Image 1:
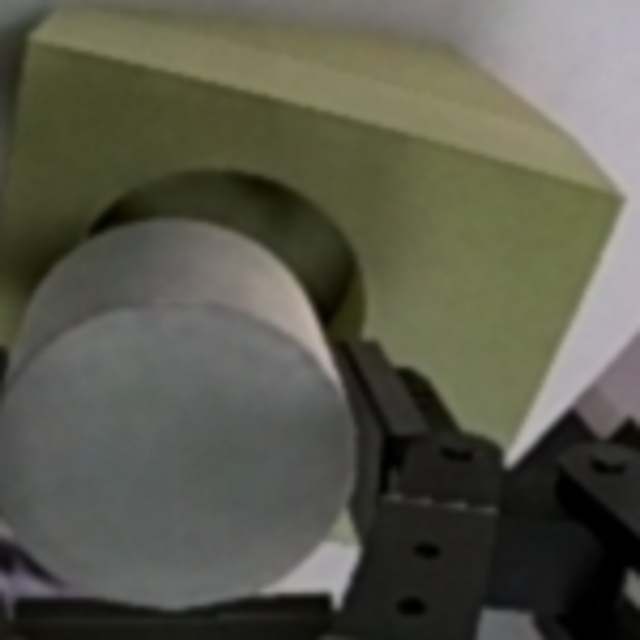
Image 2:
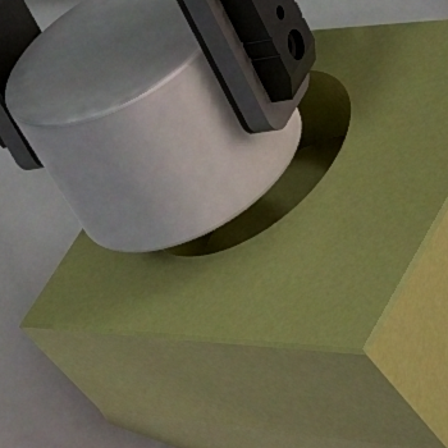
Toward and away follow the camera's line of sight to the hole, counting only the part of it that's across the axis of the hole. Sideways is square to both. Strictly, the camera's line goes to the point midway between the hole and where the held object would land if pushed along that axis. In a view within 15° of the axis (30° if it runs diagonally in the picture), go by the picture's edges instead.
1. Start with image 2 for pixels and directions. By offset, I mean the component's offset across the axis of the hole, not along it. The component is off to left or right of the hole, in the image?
Left
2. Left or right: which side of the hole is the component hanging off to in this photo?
left
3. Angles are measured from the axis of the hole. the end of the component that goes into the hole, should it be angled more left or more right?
right
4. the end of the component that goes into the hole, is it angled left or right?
left
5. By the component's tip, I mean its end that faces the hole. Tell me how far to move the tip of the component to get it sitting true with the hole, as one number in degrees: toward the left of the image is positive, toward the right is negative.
-9°
